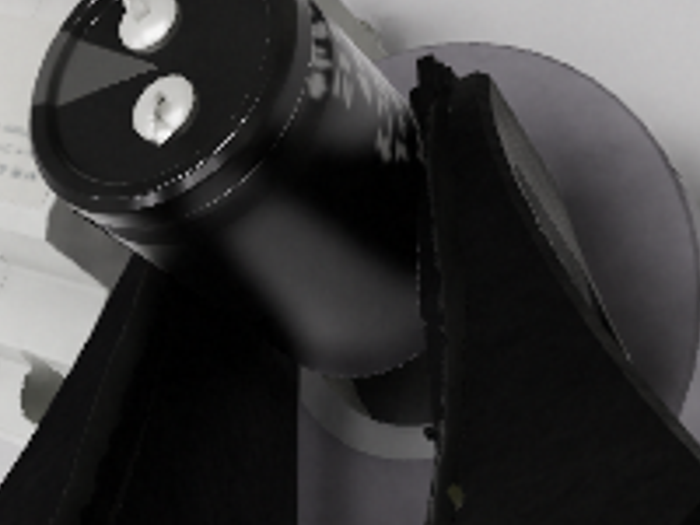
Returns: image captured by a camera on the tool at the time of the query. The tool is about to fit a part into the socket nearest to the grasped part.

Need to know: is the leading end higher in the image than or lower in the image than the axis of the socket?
Lower

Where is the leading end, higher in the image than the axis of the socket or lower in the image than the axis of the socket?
Lower

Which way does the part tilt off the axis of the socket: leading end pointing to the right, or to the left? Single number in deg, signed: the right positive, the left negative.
2

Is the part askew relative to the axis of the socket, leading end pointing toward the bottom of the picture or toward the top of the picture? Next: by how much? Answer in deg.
Down, 2°

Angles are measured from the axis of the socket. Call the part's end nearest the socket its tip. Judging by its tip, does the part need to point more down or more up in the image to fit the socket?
up

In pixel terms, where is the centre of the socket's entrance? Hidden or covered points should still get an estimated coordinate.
(419,293)

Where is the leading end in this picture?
(372,252)

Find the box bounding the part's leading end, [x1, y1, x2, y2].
[261, 136, 488, 381]

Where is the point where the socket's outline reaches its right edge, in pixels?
(540,275)

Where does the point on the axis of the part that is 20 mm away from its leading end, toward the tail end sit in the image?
(284,175)

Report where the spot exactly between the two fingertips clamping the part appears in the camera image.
(353,192)

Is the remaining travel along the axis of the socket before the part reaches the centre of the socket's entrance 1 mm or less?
No

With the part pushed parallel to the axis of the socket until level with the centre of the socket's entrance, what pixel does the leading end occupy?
(433,305)

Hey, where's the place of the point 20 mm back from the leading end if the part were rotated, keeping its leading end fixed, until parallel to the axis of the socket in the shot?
(291,182)

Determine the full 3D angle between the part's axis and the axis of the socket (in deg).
3°
